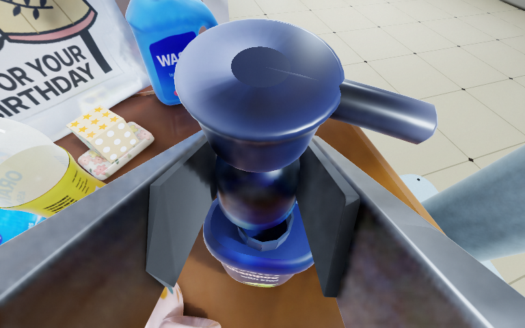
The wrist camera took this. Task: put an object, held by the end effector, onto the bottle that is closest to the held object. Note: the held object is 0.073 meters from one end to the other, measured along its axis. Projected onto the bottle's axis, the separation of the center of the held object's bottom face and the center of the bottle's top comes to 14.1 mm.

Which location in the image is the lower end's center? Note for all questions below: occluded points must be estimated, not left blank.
[257, 188]
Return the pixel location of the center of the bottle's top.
[265, 214]
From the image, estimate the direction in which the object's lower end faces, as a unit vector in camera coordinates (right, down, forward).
[-0.03, 0.45, 0.89]
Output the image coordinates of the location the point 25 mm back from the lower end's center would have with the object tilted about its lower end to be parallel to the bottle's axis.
[258, 160]
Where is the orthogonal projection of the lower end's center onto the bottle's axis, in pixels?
[266, 204]
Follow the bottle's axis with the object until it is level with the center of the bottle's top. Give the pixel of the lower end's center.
[256, 199]
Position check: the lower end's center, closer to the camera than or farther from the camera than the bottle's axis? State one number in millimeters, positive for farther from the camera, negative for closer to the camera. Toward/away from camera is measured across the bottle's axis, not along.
+8
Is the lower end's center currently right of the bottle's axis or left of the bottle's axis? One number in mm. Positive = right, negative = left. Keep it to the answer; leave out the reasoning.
-6
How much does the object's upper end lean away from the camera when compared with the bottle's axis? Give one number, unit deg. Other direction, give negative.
-7
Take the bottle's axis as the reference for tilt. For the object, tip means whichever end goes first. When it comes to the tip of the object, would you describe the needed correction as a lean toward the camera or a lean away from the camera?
Toward
